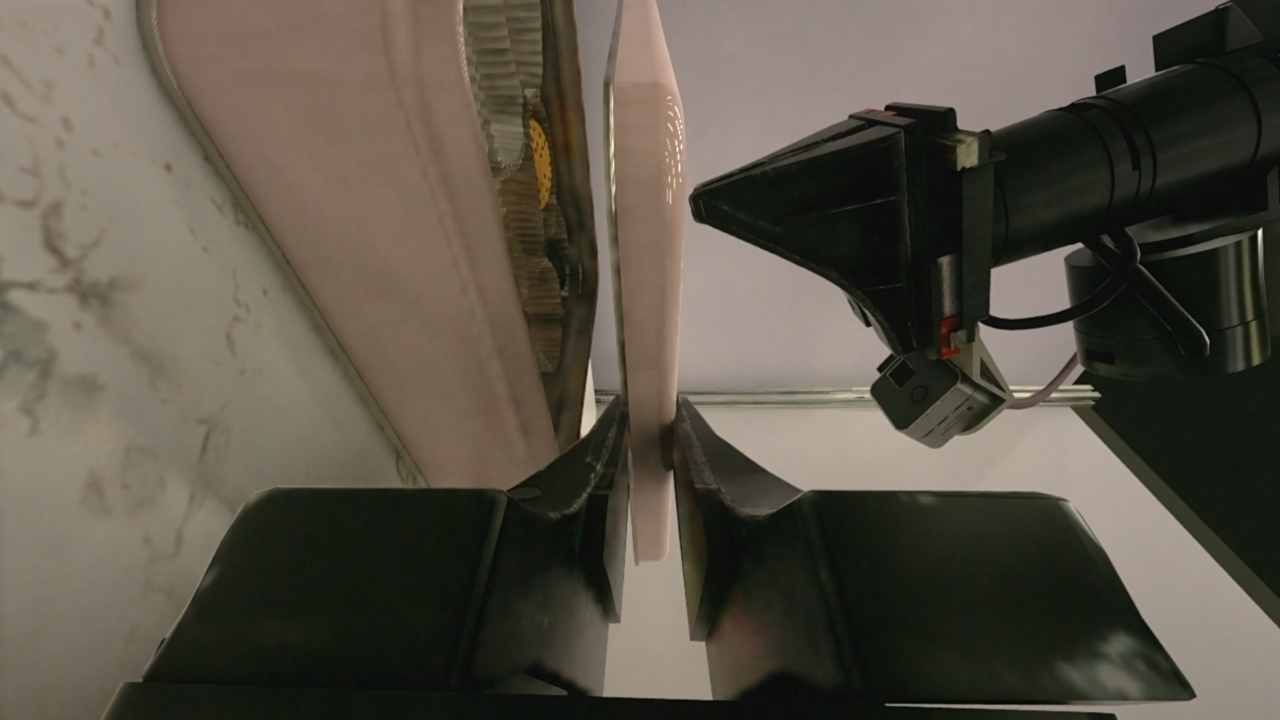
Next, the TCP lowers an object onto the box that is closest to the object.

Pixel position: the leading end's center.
(628, 279)
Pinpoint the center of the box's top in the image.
(570, 220)
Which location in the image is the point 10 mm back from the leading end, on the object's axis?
(651, 278)
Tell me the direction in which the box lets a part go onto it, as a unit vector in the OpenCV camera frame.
[-1.00, 0.00, 0.02]
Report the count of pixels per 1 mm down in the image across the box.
2.3
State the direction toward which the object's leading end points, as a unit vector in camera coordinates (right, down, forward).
[-1.00, 0.02, 0.01]
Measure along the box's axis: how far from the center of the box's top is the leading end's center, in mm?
26 mm
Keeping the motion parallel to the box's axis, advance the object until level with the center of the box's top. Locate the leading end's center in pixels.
(568, 279)
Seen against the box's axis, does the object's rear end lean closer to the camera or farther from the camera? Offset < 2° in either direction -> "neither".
neither
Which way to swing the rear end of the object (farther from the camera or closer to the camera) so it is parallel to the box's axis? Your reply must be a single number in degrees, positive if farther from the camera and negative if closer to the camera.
-1
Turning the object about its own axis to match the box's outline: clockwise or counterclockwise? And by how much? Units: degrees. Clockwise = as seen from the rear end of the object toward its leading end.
1° clockwise
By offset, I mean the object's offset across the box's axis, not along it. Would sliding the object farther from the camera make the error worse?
No
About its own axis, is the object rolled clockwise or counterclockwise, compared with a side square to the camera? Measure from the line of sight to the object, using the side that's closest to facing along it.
counterclockwise
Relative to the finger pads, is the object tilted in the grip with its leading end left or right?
left
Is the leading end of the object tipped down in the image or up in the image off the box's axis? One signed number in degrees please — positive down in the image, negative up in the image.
+1
